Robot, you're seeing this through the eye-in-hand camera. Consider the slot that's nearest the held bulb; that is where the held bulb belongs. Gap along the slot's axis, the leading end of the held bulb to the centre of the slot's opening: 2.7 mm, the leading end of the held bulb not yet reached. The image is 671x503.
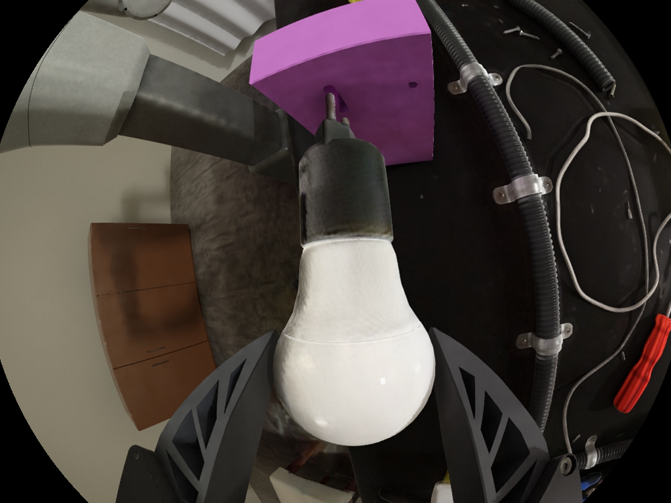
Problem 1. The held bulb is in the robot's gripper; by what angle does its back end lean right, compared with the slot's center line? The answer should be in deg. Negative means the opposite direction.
0

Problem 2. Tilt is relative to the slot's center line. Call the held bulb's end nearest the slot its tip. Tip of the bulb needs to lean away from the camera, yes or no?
No

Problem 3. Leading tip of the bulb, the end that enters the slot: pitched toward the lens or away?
Away

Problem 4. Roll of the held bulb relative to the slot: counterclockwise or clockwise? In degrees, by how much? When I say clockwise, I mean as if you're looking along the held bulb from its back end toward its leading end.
0°
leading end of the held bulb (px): (337, 107)
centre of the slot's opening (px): (337, 99)
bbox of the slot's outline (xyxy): [323, 85, 348, 112]
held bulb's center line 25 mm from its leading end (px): (341, 153)
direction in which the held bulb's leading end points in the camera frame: [-0.06, -0.99, 0.13]
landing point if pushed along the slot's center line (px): (337, 103)
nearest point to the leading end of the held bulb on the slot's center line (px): (337, 104)
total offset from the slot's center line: 2.8 mm
